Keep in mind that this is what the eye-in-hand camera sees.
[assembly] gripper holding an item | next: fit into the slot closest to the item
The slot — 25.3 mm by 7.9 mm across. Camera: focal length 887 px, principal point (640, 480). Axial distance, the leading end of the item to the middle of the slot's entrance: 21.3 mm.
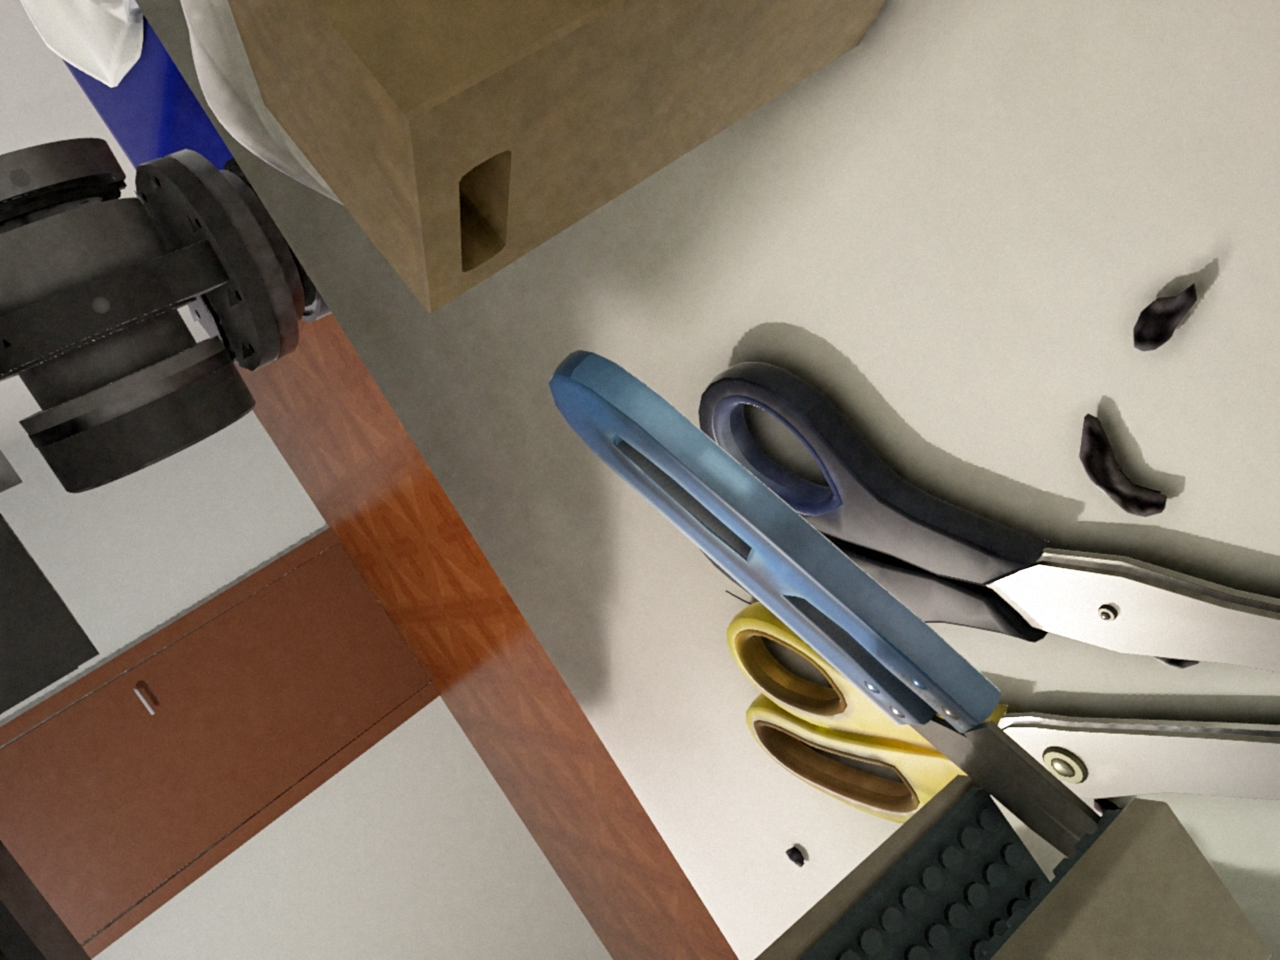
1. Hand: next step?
Tilt the item's tail end 10 deg left and 3 deg closer to the camera, pivoting on its leading end. Shift the item 5 mm right and 3 mm closer to the camera. Then guide it straight in.
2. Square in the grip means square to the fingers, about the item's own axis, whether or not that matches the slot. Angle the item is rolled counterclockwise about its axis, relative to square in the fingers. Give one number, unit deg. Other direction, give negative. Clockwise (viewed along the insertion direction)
4
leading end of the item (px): (557, 367)
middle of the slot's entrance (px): (484, 216)
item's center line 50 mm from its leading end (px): (839, 615)
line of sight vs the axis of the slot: 66 deg
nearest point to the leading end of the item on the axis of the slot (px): (583, 339)
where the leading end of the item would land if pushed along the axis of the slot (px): (462, 248)
